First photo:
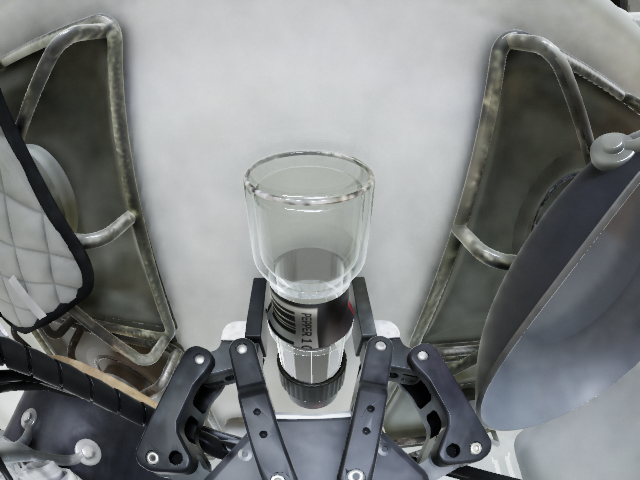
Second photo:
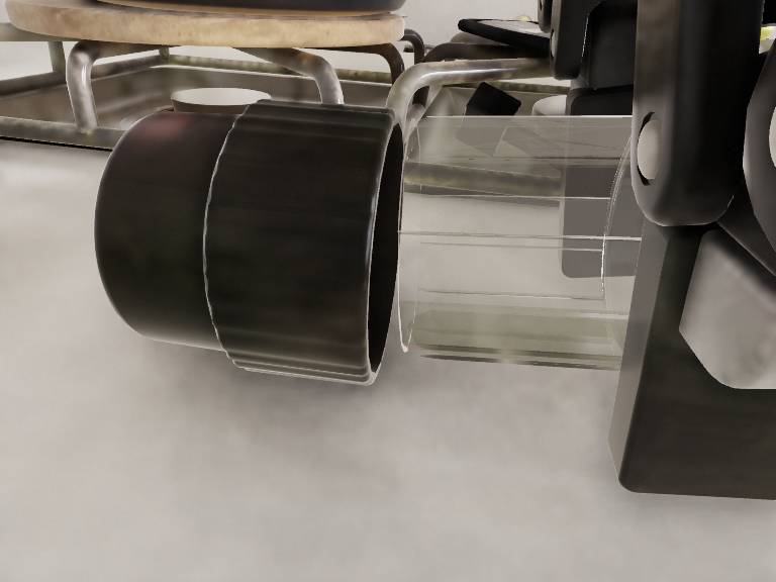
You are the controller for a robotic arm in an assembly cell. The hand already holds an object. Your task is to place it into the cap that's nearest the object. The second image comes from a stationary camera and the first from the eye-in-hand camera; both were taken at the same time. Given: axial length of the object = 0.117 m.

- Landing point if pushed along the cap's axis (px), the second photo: (389, 236)

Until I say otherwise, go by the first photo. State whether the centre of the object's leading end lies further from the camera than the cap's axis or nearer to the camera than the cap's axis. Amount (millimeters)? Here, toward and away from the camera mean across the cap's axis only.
Nearer, 2.3 mm
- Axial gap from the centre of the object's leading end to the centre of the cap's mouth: 3.5 mm
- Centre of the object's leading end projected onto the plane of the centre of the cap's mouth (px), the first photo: (311, 360)

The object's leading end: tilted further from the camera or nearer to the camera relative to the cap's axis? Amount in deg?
Further, 4°

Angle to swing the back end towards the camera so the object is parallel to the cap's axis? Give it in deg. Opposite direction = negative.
-4
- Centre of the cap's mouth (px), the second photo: (388, 250)
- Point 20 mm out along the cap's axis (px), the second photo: (513, 262)
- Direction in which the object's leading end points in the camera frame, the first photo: [-0.02, 0.81, 0.58]
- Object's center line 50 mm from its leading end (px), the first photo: (310, 301)
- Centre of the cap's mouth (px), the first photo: (311, 357)
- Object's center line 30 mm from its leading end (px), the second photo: (608, 245)
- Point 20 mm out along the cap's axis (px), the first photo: (311, 337)
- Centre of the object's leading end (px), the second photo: (410, 238)
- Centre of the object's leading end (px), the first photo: (311, 357)

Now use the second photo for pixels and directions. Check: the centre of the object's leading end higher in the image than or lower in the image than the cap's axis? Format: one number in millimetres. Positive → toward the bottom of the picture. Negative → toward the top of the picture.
-2.3

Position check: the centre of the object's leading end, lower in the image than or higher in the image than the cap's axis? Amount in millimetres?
Higher, 2.3 mm

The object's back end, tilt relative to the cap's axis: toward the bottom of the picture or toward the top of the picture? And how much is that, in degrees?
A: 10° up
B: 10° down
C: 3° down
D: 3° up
D

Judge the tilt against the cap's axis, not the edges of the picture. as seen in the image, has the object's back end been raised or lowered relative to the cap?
it's been raised.
